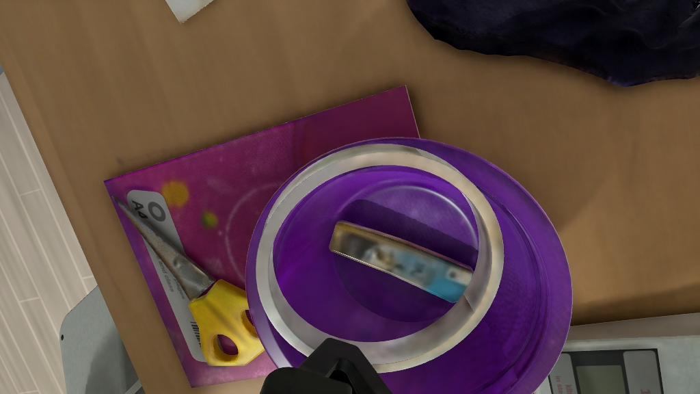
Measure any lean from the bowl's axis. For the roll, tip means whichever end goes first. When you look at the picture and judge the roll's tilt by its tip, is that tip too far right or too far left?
The tip is too far left.

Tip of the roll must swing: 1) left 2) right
2

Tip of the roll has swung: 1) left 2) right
1

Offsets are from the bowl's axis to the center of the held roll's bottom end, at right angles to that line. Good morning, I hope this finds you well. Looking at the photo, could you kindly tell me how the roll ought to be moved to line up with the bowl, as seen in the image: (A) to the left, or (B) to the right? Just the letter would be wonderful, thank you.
B

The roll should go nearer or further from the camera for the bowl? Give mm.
Further, 32.3 mm.

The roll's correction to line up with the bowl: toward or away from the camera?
Away
